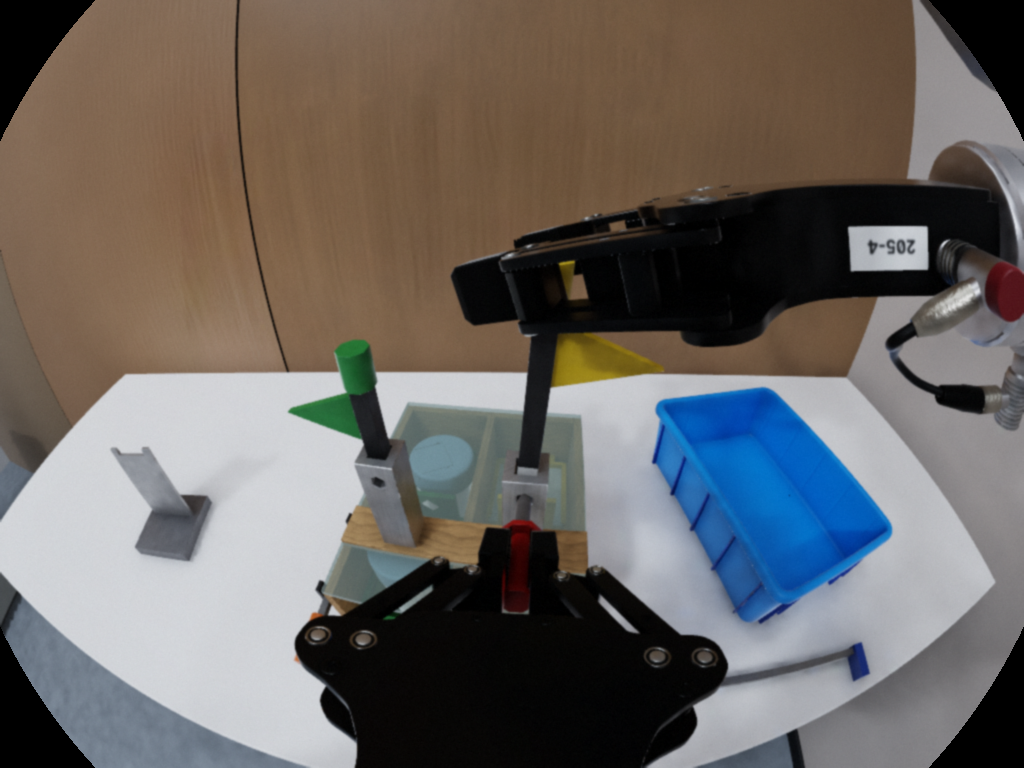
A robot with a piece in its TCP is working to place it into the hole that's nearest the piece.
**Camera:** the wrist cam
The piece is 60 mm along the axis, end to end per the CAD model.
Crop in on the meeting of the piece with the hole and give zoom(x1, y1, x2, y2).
zoom(460, 450, 560, 550)
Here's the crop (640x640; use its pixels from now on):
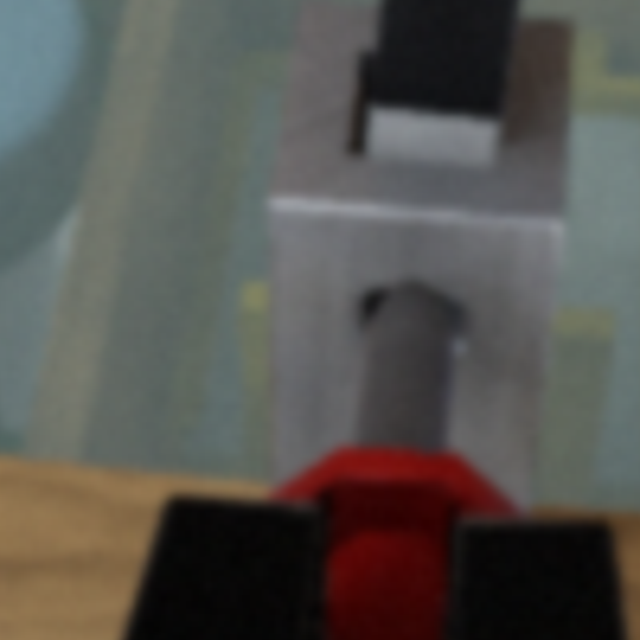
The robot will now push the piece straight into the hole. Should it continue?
No. Swing the piece's rear end 16° away from the camera, pivoting on its leading end. Move the piece 6.6 mm away from the camera. Then slide it straight in.
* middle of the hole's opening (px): (409, 323)
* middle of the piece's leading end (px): (412, 296)
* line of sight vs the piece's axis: 35°
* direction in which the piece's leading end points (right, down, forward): [0.07, -0.31, 0.95]
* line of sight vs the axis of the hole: 51°
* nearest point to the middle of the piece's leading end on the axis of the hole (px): (406, 355)
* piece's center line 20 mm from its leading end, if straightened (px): (386, 538)
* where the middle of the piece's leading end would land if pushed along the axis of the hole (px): (415, 264)
